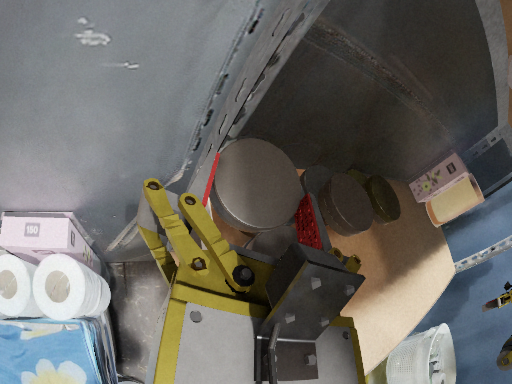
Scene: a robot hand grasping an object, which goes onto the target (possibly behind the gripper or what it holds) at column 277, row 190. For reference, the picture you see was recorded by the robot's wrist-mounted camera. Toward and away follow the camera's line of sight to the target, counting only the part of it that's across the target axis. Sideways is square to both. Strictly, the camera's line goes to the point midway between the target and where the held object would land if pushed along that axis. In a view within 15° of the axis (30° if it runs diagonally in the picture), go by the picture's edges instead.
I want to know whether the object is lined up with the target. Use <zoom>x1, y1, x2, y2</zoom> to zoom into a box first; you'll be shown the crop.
<zoom>80, 60, 380, 360</zoom>
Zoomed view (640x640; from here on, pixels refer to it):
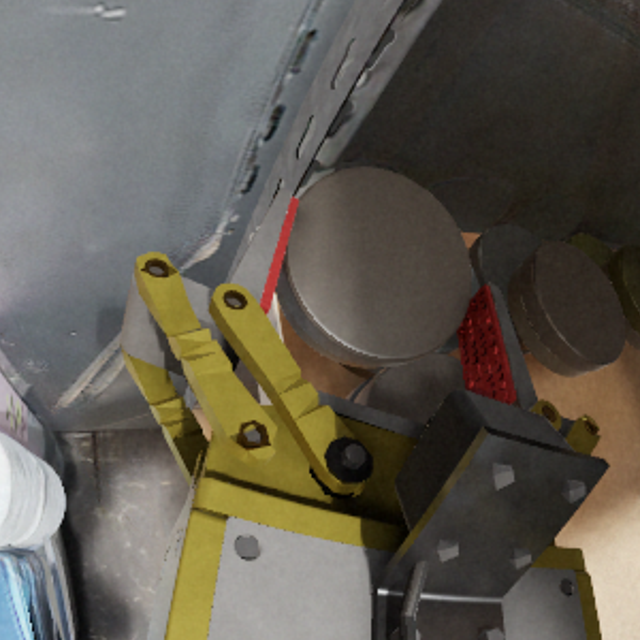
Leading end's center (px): (361, 277)
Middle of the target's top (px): (420, 277)
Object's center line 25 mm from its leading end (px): (387, 257)
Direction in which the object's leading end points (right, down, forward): [-0.41, 0.30, 0.86]
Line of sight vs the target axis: 45 deg
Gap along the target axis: 15.4 mm
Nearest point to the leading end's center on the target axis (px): (437, 261)
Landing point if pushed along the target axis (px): (346, 294)

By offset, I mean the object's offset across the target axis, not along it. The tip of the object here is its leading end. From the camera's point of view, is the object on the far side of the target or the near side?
The near side

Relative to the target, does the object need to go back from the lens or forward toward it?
Back from the lens, 39.5 mm.

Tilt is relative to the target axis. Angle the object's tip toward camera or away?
toward

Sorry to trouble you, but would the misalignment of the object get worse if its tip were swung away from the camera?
Yes
